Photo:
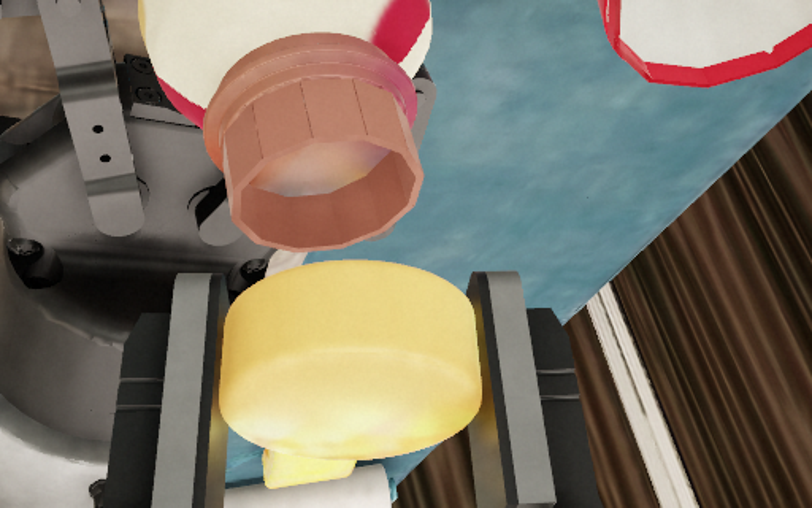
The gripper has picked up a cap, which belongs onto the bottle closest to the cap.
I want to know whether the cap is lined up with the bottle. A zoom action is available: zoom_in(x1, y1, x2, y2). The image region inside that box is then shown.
zoom_in(80, 80, 500, 500)
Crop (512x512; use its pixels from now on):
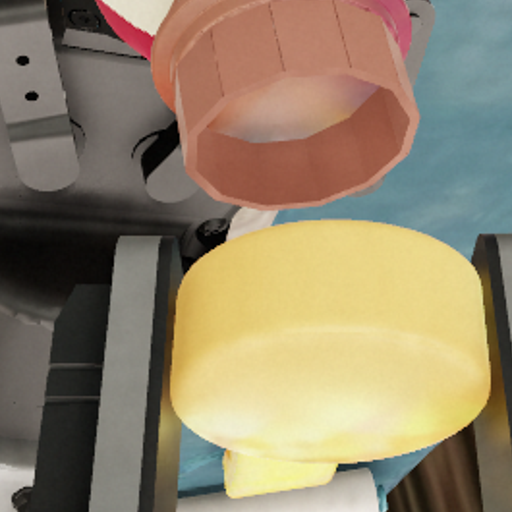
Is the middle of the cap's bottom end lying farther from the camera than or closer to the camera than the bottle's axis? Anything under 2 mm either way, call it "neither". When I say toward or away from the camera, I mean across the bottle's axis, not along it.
neither
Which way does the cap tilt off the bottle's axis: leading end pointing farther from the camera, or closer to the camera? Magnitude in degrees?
2 degrees farther
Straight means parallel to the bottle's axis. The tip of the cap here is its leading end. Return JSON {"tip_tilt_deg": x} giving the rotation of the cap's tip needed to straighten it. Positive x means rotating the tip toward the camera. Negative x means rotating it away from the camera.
{"tip_tilt_deg": 2}
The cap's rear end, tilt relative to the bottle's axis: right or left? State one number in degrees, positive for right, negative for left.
-9
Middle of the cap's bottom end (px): (332, 289)
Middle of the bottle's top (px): (303, 146)
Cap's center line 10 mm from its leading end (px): (334, 360)
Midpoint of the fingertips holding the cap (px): (329, 306)
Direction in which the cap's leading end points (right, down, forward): [-0.06, -0.84, 0.55]
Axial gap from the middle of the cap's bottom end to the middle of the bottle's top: 23 mm
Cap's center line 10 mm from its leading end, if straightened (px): (347, 360)
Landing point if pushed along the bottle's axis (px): (302, 145)
